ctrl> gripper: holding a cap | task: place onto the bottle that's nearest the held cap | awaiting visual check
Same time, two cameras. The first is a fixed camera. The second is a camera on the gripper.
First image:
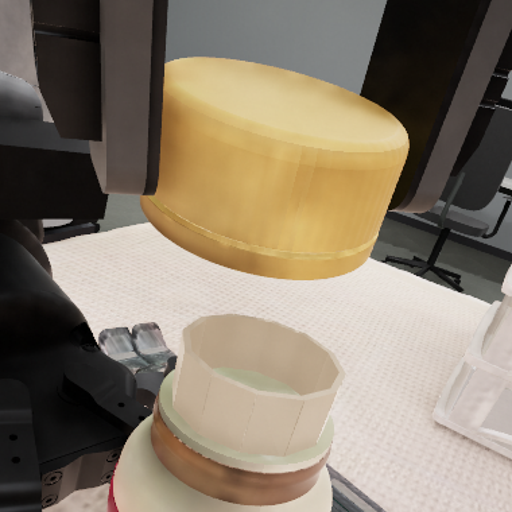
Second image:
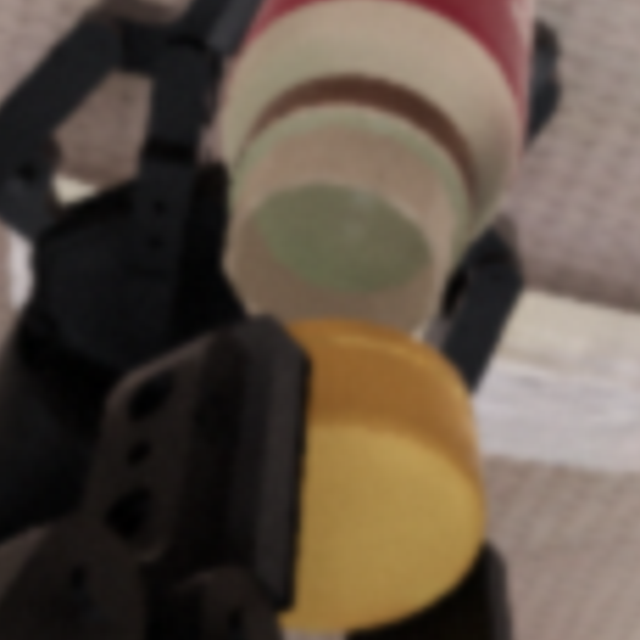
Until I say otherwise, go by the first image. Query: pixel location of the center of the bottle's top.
[265, 351]
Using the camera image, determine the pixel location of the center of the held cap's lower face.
[258, 216]
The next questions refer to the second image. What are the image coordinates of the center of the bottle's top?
[334, 269]
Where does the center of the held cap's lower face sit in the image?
[328, 431]
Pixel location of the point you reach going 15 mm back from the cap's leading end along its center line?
[331, 519]
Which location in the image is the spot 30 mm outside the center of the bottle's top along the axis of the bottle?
[297, 413]
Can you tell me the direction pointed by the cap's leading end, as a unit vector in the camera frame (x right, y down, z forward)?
[-0.06, -0.56, 0.83]
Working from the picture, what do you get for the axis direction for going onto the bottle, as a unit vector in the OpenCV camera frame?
[0.13, -0.56, 0.82]
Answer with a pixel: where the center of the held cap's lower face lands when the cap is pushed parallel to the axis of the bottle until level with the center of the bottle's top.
[355, 310]
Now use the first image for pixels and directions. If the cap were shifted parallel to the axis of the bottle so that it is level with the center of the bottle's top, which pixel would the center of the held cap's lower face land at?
[226, 345]
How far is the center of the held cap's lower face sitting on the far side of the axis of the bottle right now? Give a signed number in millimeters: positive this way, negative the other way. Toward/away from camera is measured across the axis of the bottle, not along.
-2.2
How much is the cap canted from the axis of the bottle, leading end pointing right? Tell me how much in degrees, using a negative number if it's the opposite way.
1.1
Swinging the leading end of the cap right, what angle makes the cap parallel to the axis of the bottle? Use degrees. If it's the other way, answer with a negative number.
-1.1
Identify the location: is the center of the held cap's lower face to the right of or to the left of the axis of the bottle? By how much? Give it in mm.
left, 7.9 mm
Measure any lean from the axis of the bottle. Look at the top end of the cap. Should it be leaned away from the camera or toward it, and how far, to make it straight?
Away from the camera, 10.8 degrees
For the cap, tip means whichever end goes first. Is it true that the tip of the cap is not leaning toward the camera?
Yes
